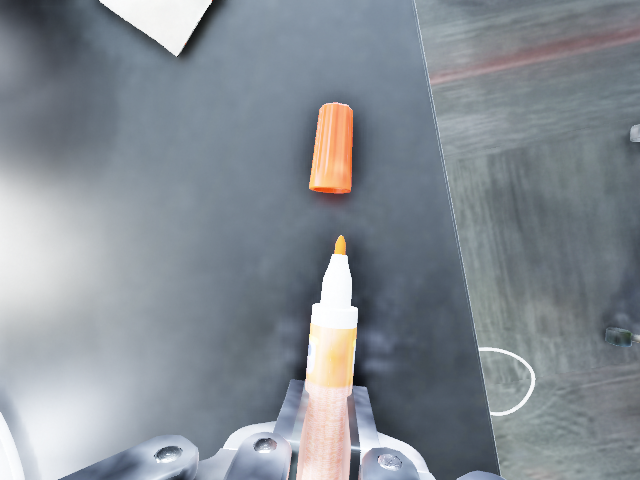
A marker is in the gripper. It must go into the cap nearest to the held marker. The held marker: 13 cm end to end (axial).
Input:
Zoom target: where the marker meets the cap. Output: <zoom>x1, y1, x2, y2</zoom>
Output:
<zoom>280, 150, 450, 320</zoom>
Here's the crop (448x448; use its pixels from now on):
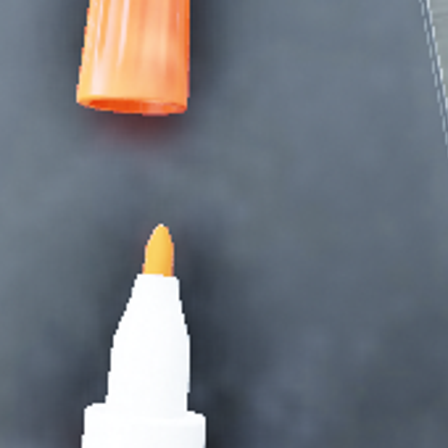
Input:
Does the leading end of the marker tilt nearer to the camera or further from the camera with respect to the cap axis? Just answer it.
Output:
Further
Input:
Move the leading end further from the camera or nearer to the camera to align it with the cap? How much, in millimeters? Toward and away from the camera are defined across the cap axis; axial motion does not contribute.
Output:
Hard to tell from this view: probably between 6.0 mm nearer and 5.0 mm further. I'd look again from closer, or from another side.
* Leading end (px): [161, 224]
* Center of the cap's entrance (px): [131, 106]
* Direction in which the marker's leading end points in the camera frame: [0.09, -0.99, 0.07]
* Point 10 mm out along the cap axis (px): [125, 183]
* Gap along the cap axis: 15.0 mm
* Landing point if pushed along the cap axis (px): [170, 113]
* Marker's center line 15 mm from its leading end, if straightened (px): [153, 335]
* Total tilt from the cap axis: 6 deg
